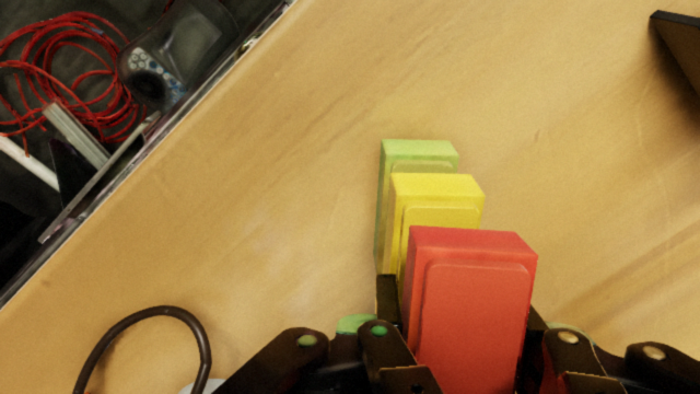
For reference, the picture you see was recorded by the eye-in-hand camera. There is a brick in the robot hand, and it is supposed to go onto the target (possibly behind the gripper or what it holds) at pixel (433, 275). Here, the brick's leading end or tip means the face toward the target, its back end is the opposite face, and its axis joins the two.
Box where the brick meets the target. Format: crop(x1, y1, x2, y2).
crop(250, 24, 620, 394)
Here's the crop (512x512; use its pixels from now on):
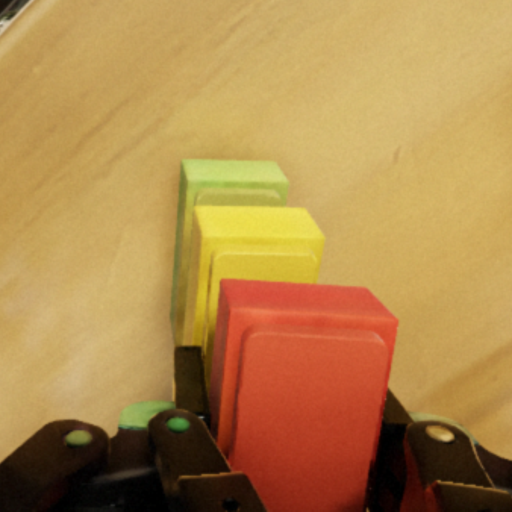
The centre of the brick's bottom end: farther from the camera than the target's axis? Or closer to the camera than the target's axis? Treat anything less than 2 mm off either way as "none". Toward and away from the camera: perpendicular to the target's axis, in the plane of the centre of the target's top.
Closer
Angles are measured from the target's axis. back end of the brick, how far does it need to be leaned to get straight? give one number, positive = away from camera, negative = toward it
+13°
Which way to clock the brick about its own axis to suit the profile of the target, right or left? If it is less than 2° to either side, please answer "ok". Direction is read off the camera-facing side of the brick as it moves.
ok
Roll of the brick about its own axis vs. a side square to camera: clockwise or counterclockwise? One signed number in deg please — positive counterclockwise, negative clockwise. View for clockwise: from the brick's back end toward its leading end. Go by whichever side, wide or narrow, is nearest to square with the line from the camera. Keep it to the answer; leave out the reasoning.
-23
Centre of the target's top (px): (253, 348)
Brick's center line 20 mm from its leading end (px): (295, 465)
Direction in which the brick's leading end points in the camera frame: [0.03, -0.25, 0.97]
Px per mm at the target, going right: 3.7
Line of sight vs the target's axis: 38°
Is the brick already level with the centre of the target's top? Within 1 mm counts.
No
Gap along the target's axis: 29.0 mm
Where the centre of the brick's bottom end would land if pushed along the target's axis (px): (253, 338)
